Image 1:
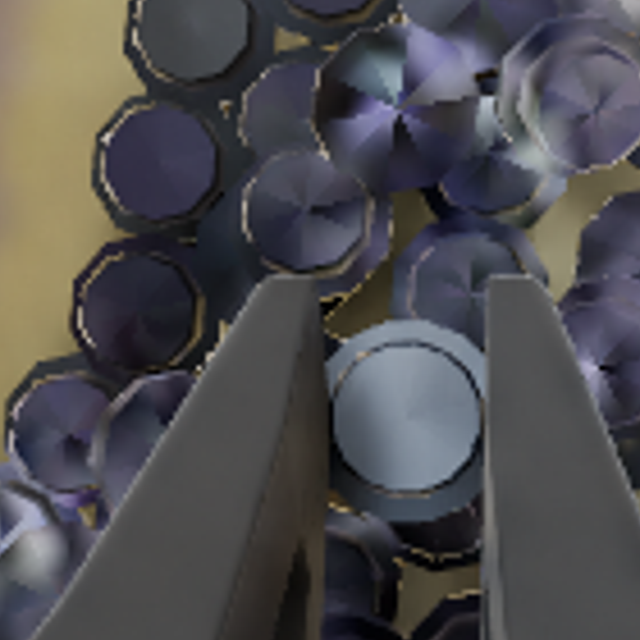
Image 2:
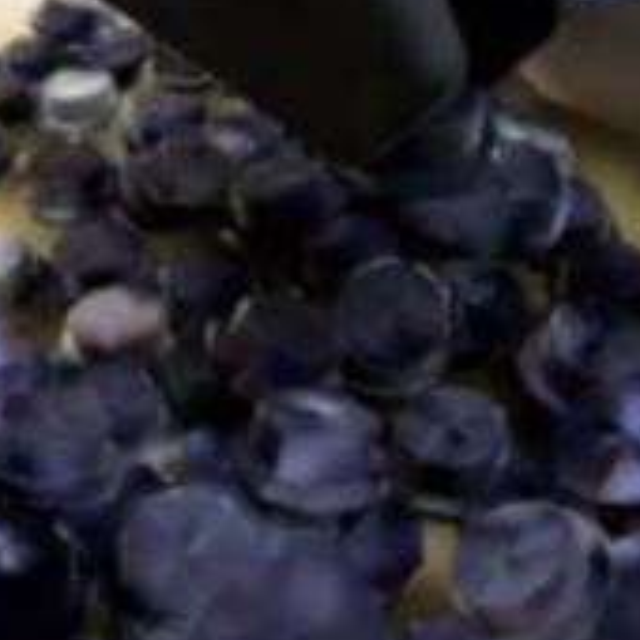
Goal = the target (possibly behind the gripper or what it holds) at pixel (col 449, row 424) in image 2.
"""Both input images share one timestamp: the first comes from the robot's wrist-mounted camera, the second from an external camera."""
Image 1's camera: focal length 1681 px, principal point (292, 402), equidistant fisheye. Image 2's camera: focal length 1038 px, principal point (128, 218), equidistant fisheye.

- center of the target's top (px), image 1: (470, 293)
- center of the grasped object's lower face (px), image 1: (408, 422)
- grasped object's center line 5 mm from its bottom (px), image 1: (405, 418)
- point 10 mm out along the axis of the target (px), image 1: (470, 293)
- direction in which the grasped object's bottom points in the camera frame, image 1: [0.10, 0.07, 0.99]
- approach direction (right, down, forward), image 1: [0.10, -0.06, 0.99]
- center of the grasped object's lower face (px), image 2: (411, 143)
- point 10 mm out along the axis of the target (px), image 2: (456, 337)
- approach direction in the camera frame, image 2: [0.16, 0.80, 0.58]
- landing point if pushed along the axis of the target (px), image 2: (408, 350)
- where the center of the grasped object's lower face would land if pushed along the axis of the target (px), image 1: (418, 401)

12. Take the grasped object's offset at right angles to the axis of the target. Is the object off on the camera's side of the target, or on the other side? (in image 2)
the other side

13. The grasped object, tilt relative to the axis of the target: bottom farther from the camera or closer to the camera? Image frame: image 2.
farther

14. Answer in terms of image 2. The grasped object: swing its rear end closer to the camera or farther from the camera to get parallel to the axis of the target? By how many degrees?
5° farther

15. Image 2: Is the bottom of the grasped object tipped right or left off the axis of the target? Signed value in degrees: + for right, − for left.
-6

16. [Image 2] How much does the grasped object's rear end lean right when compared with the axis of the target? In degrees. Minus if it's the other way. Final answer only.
6
